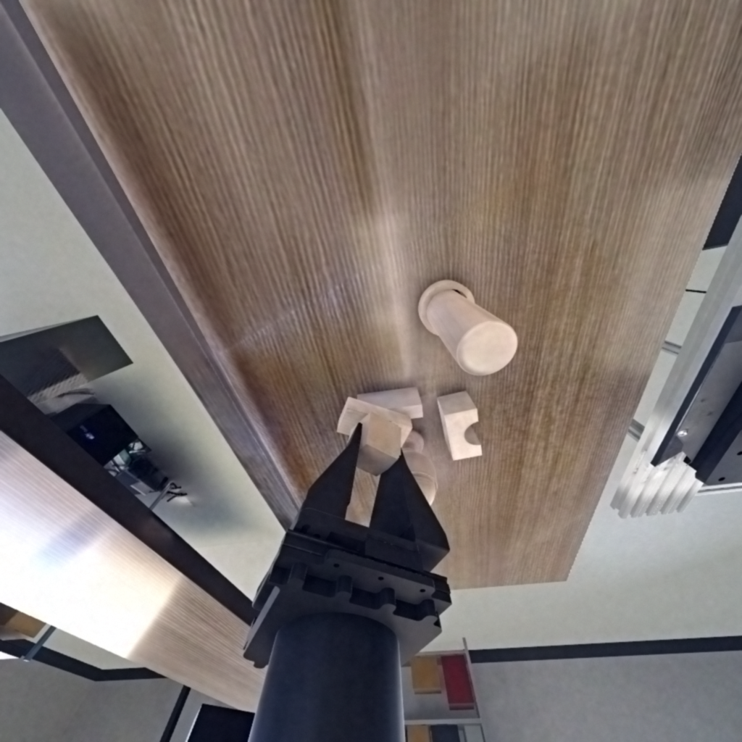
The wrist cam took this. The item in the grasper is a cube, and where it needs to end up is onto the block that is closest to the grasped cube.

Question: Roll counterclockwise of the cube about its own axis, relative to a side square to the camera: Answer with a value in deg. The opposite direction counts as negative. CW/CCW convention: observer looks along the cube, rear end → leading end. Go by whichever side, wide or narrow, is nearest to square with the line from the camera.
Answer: -28

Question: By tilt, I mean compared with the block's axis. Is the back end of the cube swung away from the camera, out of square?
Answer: Yes

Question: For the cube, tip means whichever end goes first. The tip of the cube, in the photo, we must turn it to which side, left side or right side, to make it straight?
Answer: left

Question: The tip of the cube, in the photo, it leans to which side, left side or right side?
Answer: right

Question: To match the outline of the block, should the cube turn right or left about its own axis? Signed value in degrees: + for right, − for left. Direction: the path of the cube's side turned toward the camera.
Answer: -12

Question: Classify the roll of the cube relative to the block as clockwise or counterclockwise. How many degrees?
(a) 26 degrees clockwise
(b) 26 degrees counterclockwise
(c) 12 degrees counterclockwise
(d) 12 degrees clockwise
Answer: d

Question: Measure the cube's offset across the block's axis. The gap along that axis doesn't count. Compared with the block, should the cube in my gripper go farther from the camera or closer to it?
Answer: It should go farther from the camera.

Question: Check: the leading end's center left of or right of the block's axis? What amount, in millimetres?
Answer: Right, 1 mm

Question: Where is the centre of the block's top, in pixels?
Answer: (374, 430)

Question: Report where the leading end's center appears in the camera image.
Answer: (375, 428)

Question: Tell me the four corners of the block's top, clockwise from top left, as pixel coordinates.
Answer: (346, 407), (414, 427), (400, 450), (336, 432)

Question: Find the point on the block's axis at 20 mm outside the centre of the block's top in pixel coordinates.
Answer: (375, 447)

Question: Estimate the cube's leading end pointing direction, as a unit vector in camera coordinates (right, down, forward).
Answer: [0.13, -0.57, 0.81]

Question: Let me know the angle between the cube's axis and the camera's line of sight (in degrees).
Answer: 49 degrees

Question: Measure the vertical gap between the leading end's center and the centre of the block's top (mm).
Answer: 9 mm

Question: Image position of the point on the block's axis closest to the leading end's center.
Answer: (374, 437)

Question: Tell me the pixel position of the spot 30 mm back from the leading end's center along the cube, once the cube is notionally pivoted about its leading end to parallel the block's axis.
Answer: (376, 457)

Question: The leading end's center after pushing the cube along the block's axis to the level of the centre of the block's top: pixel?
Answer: (375, 421)
